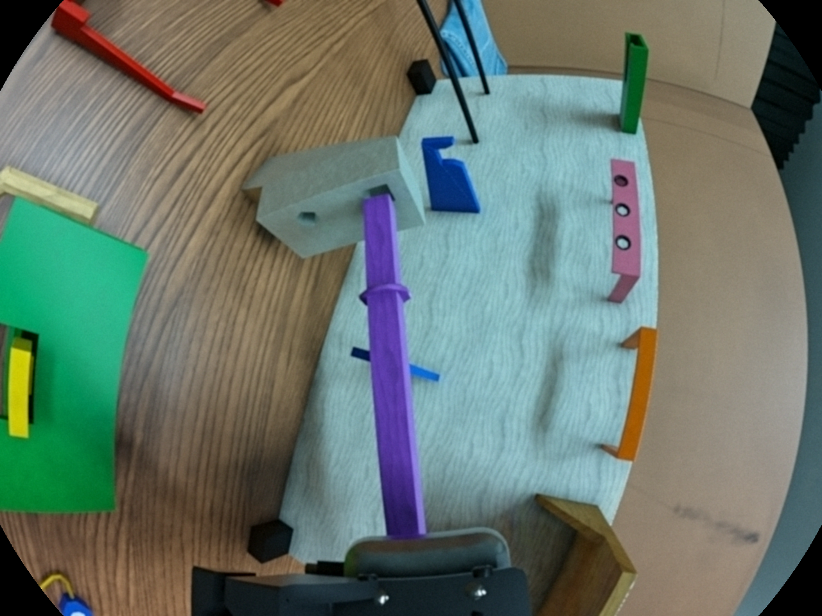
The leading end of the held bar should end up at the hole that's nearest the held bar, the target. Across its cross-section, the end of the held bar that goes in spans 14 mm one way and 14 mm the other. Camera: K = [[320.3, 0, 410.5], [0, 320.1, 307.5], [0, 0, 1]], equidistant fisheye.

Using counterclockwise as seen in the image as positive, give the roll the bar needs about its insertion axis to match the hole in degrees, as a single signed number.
6
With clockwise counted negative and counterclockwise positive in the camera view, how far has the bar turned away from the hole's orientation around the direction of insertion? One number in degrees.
-6°
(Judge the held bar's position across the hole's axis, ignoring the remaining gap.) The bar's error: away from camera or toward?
Away from the camera.
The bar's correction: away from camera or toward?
Toward the camera.
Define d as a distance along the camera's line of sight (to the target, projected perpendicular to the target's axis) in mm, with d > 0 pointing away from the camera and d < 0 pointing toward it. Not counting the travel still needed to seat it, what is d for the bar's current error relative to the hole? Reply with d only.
3.6
